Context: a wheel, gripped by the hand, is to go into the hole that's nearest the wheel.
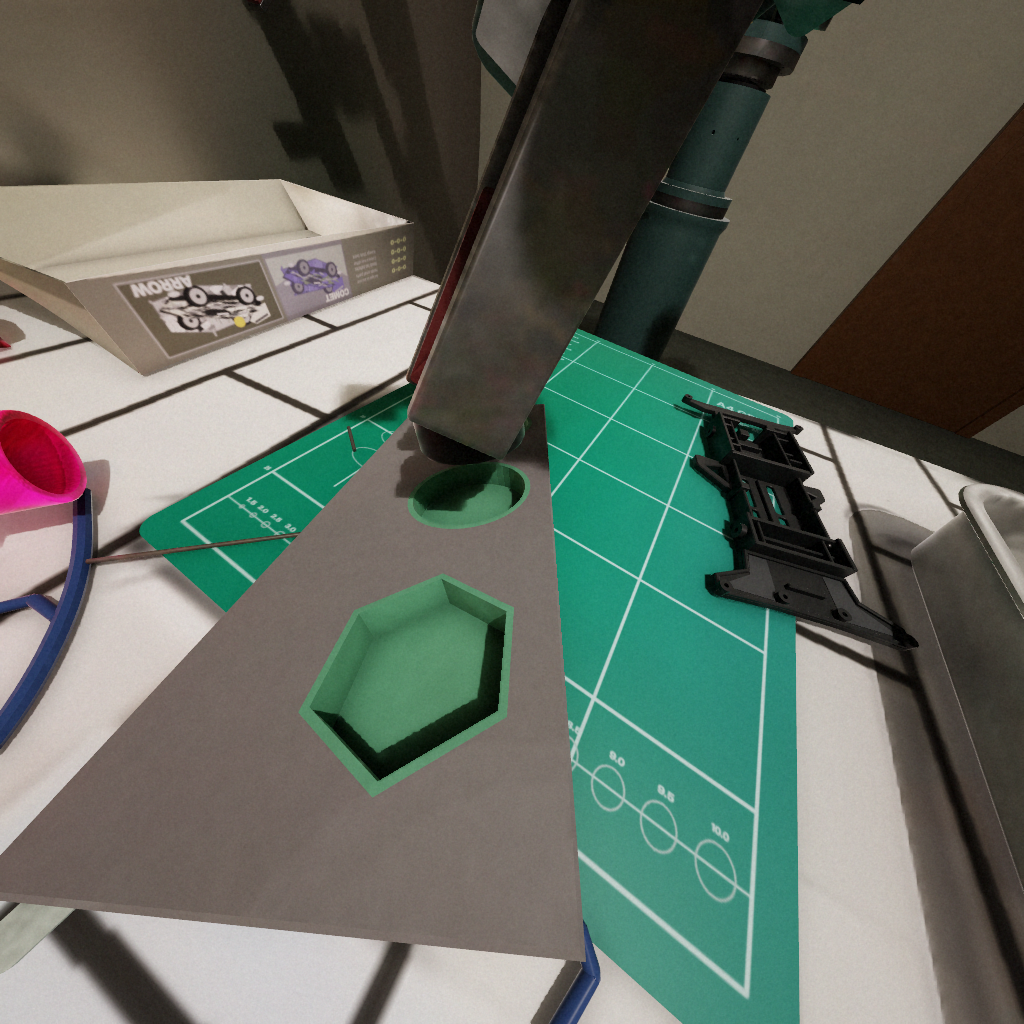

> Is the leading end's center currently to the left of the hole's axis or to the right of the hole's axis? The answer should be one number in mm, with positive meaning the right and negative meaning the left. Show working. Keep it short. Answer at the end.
Leading end at (473, 442), hole at (469, 490)
Gap along the axis ≈ 12.4 mm
Pushed straight in, it lands at (482, 487)
Its miss has a component of 13.1 px to the right
Scale that way ≈ 3.89 px/mm
Offset = 13.1 / 3.89 = 3.4 mm
Answer: 3.4
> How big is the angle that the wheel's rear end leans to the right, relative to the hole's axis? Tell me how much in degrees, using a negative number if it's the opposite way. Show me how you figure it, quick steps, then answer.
Leading end at (473, 442)
10 mm back along its center line: (465, 399)
If it were straight, that would be at (465, 399)
The difference has a component of 0.2 px to the right
At about 4.6 px/mm, that's 0.2 / 4.6 = 0.0 mm
Its rear end leans asin(0.0 / 10) = 0° that way
Answer: 0
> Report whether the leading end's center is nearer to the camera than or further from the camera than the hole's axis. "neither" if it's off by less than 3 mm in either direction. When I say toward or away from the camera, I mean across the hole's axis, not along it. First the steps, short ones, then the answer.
Leading end at (473, 442), hole at (469, 490)
Gap along the axis ≈ 12.4 mm
Pushed straight in, it lands at (482, 487)
Its miss has a component of 0.4 px further from the camera
Scale that way ≈ 1.97 px/mm
Offset = 0.4 / 1.97 = 0.2 mm
Answer: neither
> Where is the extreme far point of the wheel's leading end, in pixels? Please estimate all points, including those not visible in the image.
(469, 425)
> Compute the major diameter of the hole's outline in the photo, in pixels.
114
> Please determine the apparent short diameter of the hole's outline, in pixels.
58
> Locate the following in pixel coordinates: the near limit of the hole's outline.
(474, 522)
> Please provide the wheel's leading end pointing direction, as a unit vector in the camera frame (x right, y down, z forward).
[0.10, 0.82, 0.57]
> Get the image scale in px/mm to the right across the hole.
3.9
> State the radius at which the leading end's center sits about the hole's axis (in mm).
3.4
